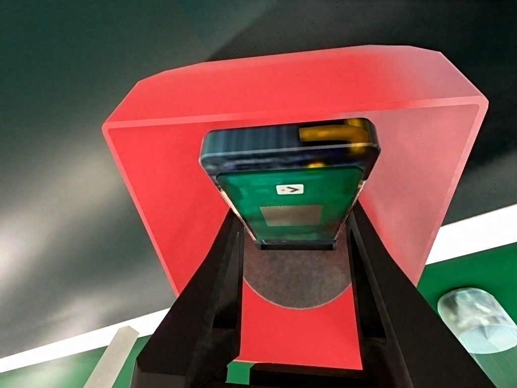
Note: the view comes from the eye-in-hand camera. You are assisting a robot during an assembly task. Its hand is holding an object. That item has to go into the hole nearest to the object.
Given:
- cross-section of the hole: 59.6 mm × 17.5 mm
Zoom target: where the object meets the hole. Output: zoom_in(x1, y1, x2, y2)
zoom_in(180, 80, 380, 280)
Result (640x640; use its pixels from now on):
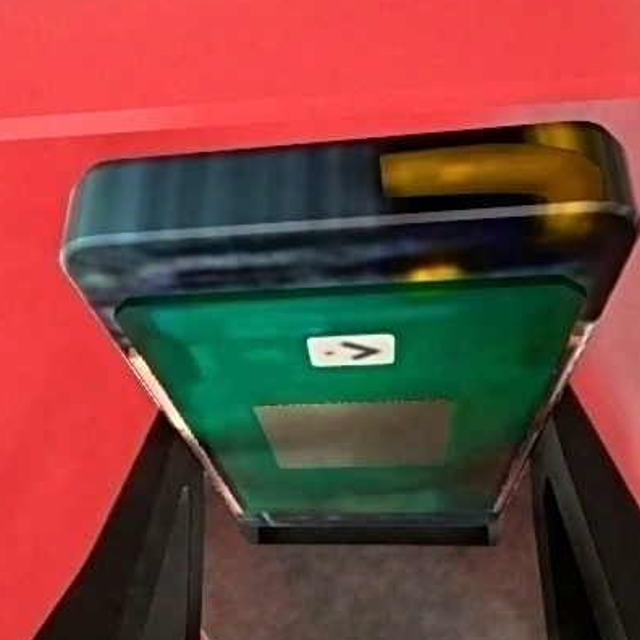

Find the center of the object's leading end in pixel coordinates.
(365, 503)

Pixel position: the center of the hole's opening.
(367, 506)

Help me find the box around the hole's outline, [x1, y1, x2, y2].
[238, 468, 505, 546]

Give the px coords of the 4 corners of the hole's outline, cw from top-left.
(241, 470), (498, 468), (505, 546), (238, 544)

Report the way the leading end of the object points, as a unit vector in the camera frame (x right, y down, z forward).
[0.16, 0.43, 0.89]

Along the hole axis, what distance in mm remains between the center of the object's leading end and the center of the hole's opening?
Hard to tell when looking along the axis: roughly 0 to 17 mm. A side view would help.

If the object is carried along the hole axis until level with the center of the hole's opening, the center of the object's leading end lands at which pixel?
(366, 508)

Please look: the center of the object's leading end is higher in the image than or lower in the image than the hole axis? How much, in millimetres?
1 mm lower

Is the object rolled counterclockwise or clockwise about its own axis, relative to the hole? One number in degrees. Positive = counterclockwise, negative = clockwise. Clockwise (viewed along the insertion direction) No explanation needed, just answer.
0

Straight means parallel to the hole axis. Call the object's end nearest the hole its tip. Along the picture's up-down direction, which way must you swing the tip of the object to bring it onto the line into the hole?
Upward
